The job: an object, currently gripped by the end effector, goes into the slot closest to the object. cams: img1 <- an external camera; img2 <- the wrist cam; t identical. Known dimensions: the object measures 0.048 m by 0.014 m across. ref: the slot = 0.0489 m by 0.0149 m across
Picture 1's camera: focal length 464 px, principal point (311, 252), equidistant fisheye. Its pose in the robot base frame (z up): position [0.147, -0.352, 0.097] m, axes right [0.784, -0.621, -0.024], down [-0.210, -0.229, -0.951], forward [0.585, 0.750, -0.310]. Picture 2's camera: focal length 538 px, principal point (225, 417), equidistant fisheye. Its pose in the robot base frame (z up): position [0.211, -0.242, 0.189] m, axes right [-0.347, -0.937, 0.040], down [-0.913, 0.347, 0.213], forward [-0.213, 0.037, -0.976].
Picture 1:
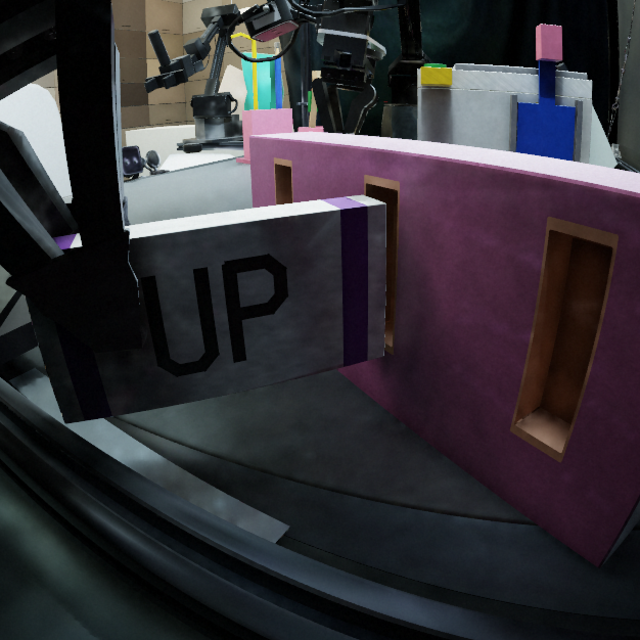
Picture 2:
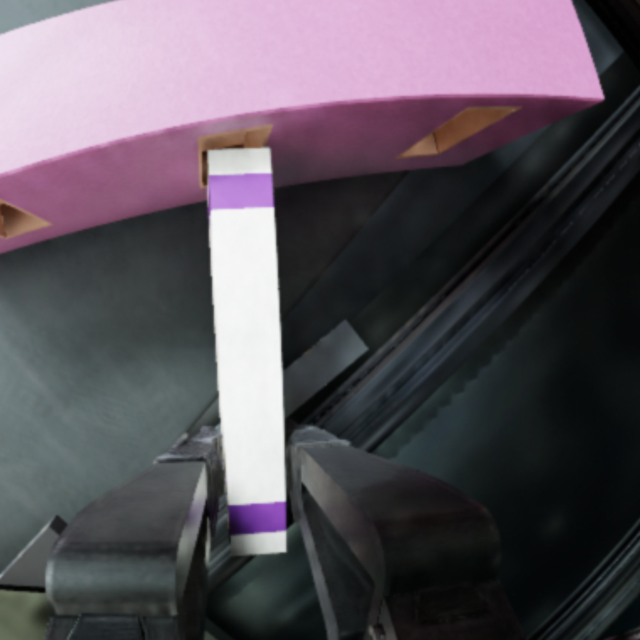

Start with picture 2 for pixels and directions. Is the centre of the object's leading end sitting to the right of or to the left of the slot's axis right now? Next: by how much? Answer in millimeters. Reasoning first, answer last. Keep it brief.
Leading end at (233, 171), slot at (230, 161)
Gap along the axis ≈ 2.3 mm
Pushed straight in, it lands at (231, 163)
Its miss has a component of 1.0 px to the right
Scale that way ≈ 3.83 px/mm
Offset = 1.0 / 3.83 = 0.3 mm
So: Right, 0.3 mm
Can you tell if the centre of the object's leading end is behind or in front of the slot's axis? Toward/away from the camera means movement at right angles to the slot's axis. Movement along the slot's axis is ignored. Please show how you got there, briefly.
Picture 2: leading end at (233, 171), slot at (230, 161)
Picture 1: leading end at (374, 277), slot at (379, 266)
Let g be the gap along the axis, d the offset away from picture 2's camera, and s the offset to the right in picture 2
s ≈ 0.3 mm
In picture 2 it looks 2.9 mm out along the axis: 0.97 g + 0.24 d = 2.9
In picture 1 it looks 2.7 mm across the axis (down is positive): 0.95 d + 0.32 s = 2.7
Solving: g = 2.3 mm, d = 2.7 mm
So: Behind
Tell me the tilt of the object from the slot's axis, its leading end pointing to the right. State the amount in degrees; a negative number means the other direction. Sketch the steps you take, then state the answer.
Leading end at (233, 171)
50 mm back along its center line: (243, 357)
If it were straight, that would be at (272, 353)
The difference has a component of 28.2 px to the left
At about 3.74 px/mm, that's 28.2 / 3.74 = 7.5 mm
Its tail end leans asin(7.5 / 50) = 9° that way, so its leading end points to the right
So: 9
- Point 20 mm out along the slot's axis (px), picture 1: (323, 280)
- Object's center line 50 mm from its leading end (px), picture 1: (208, 308)
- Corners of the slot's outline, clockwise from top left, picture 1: (365, 183), (397, 190), (392, 347), (364, 329)
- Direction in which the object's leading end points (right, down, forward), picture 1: [0.93, -0.15, 0.33]
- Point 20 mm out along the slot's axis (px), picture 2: (246, 234)
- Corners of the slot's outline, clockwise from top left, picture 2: (201, 139), (269, 127), (250, 177), (202, 186)
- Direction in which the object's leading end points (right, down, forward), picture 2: [-0.06, -0.97, -0.23]
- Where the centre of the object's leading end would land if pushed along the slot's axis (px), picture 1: (380, 275)
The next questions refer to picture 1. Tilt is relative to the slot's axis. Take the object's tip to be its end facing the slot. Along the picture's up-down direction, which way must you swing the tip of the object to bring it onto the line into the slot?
Upward
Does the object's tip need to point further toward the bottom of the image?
No
